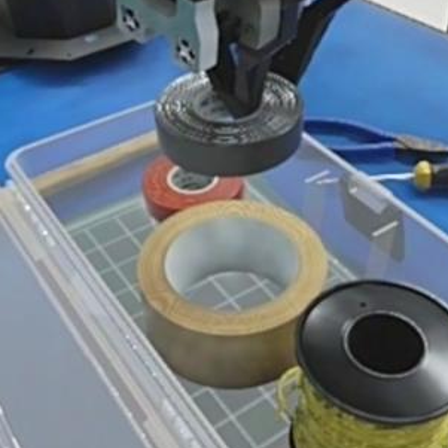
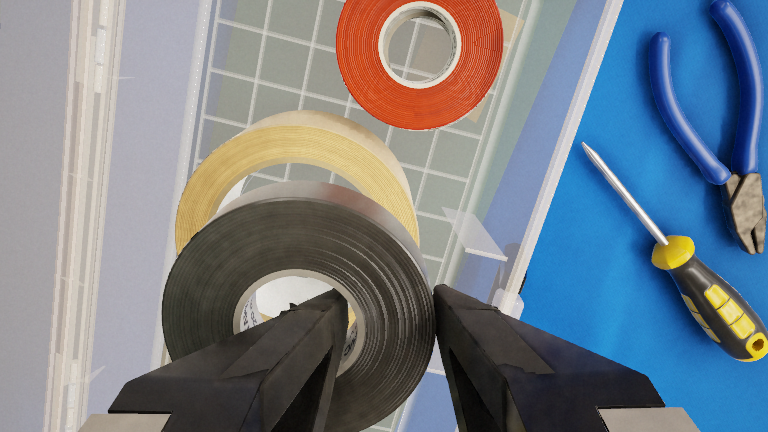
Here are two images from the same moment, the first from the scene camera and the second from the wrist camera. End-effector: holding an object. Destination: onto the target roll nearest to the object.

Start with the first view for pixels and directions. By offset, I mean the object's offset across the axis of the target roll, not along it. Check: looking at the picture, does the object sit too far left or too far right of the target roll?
Too far right

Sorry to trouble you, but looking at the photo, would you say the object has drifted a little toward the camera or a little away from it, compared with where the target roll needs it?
away
